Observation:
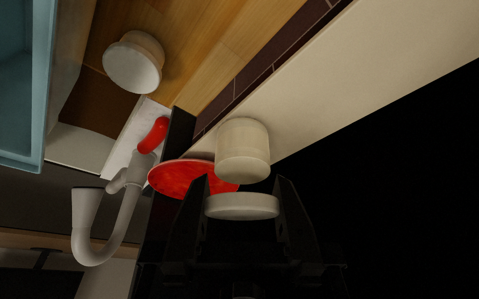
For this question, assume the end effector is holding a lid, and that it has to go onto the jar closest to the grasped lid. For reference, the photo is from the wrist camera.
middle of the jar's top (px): (242,172)
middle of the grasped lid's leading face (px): (241,201)
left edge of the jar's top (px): (213,172)
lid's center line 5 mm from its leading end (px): (241,209)
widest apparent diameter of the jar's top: 56 px
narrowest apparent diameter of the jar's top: 27 px

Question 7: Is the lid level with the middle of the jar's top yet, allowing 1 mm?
no
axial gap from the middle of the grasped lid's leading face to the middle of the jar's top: 0.0217 m
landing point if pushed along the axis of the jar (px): (242,170)

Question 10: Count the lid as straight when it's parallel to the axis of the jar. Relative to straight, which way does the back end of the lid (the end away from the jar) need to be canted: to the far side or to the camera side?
Camera side

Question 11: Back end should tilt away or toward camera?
toward

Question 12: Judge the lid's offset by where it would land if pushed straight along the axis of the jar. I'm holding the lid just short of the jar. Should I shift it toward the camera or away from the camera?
I should shift it away from the camera.

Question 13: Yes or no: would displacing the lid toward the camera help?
No
